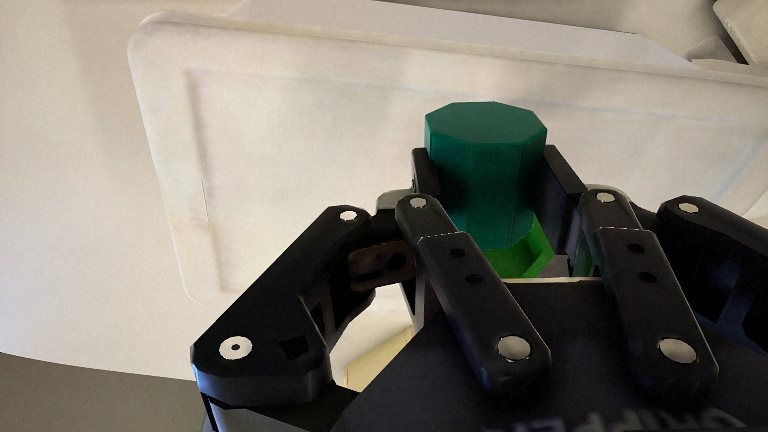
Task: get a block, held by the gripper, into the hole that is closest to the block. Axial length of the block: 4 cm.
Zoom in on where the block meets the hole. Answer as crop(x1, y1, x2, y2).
crop(350, 90, 620, 360)
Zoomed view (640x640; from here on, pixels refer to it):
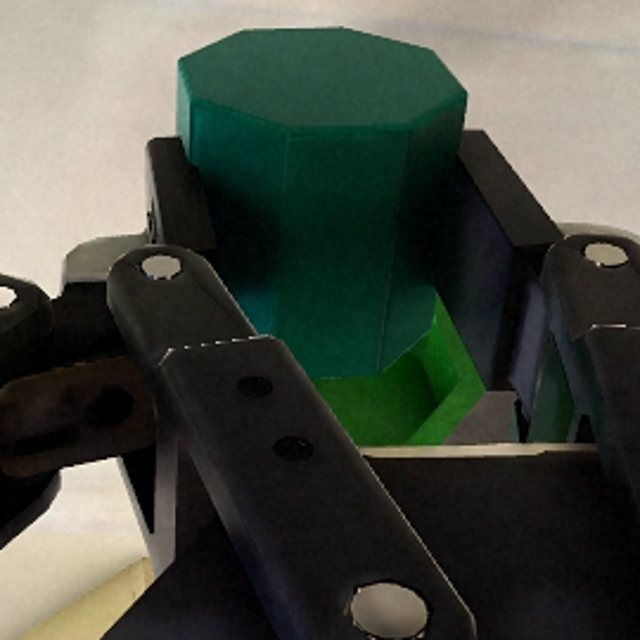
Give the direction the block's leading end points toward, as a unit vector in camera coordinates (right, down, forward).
[0.03, 0.84, 0.55]
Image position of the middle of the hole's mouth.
(327, 353)
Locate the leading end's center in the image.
(297, 310)
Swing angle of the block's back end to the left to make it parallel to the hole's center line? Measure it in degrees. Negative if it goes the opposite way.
-1
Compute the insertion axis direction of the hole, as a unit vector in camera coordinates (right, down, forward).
[0.06, 0.71, 0.70]
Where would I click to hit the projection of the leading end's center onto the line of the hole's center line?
(335, 300)
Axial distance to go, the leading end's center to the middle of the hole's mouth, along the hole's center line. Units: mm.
12.5 mm
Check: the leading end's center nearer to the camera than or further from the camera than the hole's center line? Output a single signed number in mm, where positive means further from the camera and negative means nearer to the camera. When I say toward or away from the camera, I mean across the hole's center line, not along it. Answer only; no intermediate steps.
-3.3
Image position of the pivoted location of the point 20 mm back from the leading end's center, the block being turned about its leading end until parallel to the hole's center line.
(307, 213)
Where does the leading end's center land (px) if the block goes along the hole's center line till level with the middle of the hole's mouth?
(291, 363)
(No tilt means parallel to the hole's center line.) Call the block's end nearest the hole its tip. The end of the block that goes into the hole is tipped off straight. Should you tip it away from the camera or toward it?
away
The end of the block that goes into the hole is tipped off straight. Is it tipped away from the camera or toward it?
toward
